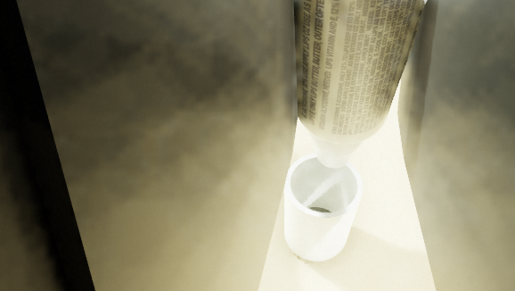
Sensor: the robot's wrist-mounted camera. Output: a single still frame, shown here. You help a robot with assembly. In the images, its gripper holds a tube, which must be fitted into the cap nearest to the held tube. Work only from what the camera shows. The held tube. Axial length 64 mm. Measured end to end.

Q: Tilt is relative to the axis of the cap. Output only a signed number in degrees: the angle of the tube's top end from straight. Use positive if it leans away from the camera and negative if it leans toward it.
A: -7

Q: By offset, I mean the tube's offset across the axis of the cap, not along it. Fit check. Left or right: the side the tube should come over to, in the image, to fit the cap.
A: Left

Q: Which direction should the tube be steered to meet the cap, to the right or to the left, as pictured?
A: It should be steered to the left.

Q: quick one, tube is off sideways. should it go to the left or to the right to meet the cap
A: to the left

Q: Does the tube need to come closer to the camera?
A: Yes.

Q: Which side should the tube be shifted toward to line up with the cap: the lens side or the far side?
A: the lens side

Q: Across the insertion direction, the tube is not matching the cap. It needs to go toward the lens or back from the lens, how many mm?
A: Toward the lens, 4.5 mm.
